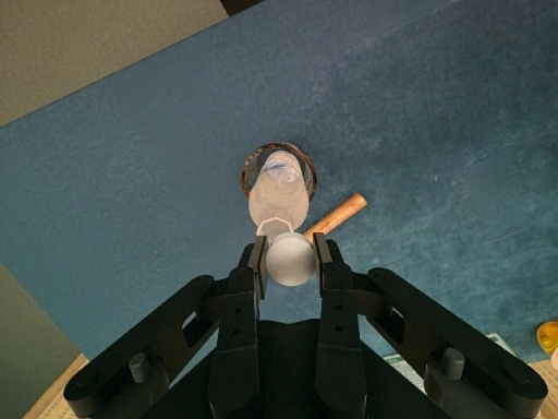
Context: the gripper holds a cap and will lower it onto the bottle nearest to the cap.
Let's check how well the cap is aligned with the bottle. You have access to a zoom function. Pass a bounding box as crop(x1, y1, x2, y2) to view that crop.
crop(220, 200, 330, 310)
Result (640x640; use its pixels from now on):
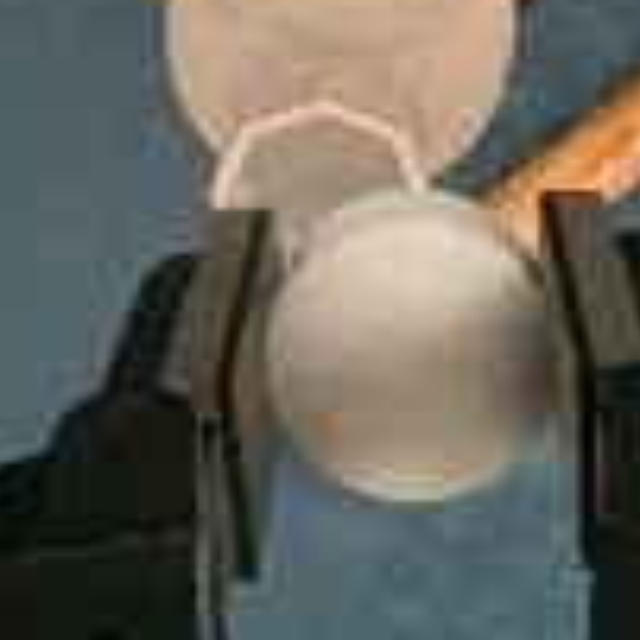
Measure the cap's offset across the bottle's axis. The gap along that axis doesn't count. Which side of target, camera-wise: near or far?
Far.
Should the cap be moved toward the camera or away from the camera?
toward the camera
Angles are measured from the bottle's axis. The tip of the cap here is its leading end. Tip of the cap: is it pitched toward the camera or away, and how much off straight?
Away, 15°
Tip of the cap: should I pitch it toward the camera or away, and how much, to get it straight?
Toward, 15°
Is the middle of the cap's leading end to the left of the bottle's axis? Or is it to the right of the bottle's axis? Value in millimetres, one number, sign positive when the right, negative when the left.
10.8
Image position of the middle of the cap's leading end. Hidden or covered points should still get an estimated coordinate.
[412, 322]
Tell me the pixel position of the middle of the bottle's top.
[321, 201]
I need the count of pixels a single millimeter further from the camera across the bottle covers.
7.9
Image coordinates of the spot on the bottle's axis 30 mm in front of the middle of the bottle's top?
[305, 348]
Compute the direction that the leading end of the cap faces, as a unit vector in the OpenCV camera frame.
[0.06, -0.11, 0.99]
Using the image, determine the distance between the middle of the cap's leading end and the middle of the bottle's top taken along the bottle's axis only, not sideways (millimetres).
6.4 mm
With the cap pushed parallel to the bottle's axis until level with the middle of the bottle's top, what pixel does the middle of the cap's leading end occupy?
[412, 292]
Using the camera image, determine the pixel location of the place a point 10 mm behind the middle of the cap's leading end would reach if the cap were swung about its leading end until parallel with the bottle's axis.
[414, 373]
